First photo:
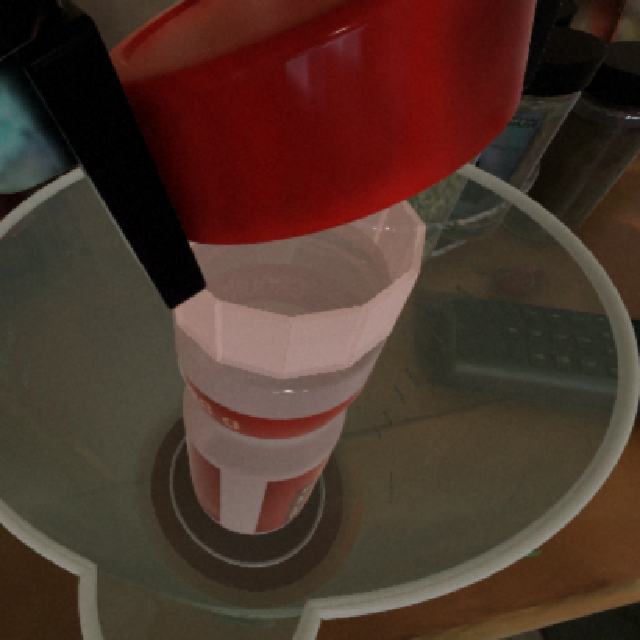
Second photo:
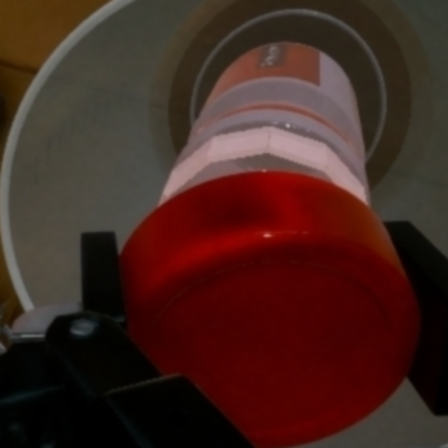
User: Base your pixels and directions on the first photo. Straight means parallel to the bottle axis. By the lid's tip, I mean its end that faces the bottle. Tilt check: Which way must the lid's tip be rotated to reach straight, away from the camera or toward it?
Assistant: The tip must be rotated 3° away from the camera.
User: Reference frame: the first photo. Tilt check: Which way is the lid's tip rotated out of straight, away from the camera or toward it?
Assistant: The tip is rotated 3° toward the camera.
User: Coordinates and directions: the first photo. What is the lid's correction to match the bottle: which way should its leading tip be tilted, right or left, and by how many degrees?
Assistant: Left, 18 degrees
